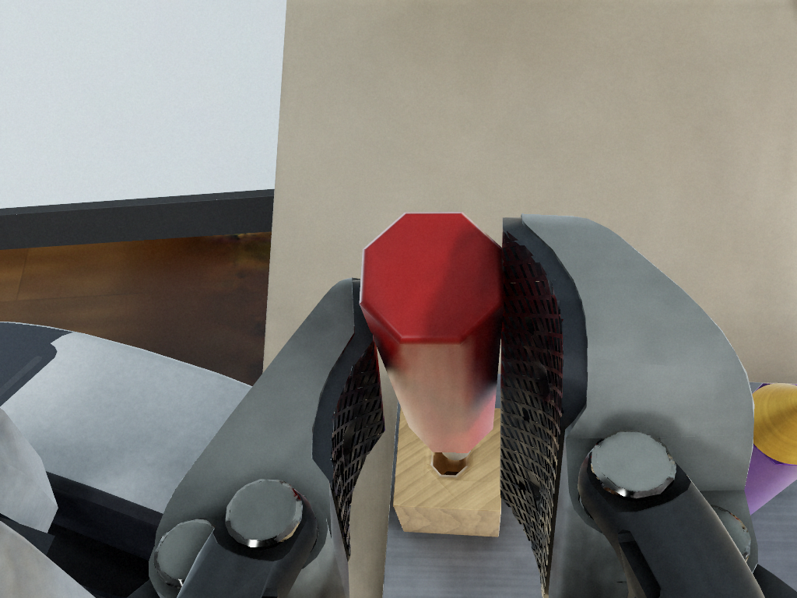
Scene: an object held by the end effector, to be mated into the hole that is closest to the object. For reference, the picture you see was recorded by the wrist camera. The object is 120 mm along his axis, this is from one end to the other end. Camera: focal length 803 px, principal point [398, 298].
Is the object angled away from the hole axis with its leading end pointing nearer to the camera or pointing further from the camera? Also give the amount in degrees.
Further, 7°

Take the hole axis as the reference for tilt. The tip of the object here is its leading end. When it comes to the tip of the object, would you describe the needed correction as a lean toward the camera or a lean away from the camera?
Toward
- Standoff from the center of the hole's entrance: 18 mm

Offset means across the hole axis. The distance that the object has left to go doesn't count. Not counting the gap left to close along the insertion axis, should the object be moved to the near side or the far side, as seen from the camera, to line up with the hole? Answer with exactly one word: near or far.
far

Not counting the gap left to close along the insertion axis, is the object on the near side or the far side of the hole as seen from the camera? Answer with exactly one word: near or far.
near
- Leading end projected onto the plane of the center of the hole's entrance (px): [457, 463]
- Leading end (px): [455, 444]
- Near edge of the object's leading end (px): [457, 460]
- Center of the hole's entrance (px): [448, 455]
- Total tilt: 7°
